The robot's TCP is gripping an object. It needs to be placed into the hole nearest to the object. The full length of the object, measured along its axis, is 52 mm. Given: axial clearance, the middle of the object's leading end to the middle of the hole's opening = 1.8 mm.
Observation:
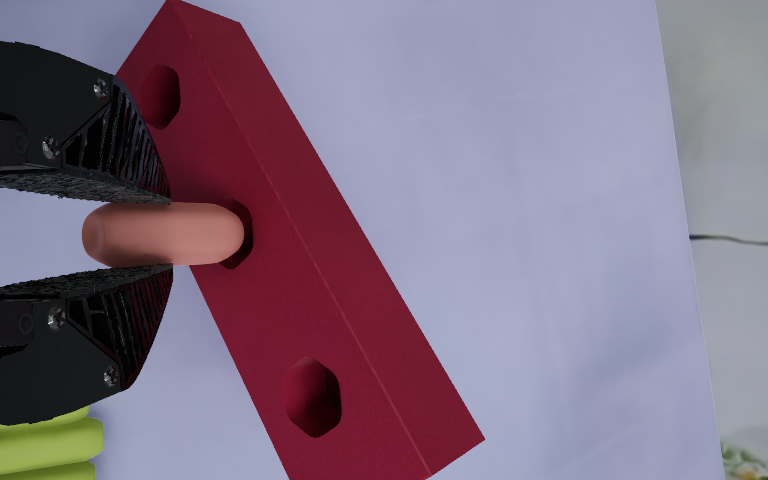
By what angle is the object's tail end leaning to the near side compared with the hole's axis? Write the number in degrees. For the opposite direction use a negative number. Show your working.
Leading end at [232, 233]
50 mm back along its center line: [100, 235]
If it were straight, that would be at [102, 233]
The difference has a component of 1.8 px to the far side
At about 1.99 px/mm, that's 1.8 / 1.99 = 0.9 mm
Its tail end leans asin(0.9 / 50) = 1° that way, so its leading end points to the near side
Answer: -1

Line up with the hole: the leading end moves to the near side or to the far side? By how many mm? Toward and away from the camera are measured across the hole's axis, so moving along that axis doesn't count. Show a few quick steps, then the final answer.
Leading end at [232, 233], hole at [228, 232]
Gap along the axis ≈ 1.8 mm
Pushed straight in, it lands at [235, 233]
Its miss has a component of 7.4 px to the near side
Scale that way ≈ 1.92 px/mm
Offset = 7.4 / 1.92 = 3.9 mm
Answer: far side, 3.9 mm
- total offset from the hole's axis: 3.9 mm
